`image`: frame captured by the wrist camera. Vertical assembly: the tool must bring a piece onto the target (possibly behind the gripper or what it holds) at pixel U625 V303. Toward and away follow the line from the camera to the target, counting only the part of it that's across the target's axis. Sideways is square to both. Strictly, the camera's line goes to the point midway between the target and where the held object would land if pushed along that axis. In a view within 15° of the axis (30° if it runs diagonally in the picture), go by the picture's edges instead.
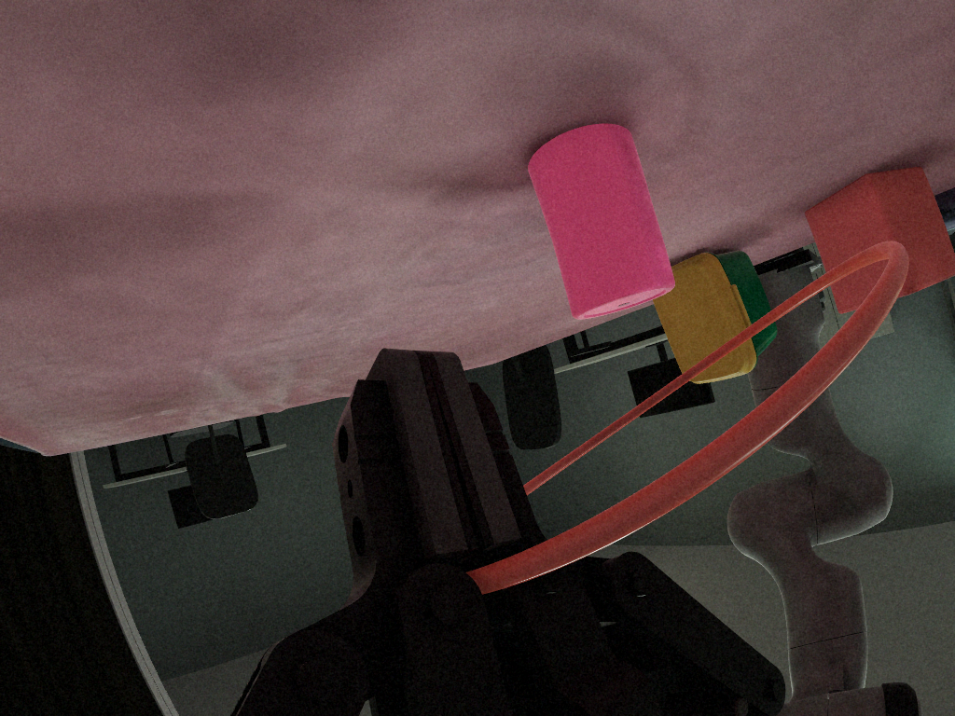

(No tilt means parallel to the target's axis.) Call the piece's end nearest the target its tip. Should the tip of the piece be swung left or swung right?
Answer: It should be swung right.
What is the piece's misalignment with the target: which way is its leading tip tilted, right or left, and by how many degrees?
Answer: Left, 19 degrees
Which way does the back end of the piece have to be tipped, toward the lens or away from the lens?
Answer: Away from the lens
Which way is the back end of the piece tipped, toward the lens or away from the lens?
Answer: Toward the lens
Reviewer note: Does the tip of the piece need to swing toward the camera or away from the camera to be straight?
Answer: The tip needs to swing 2° toward the camera.
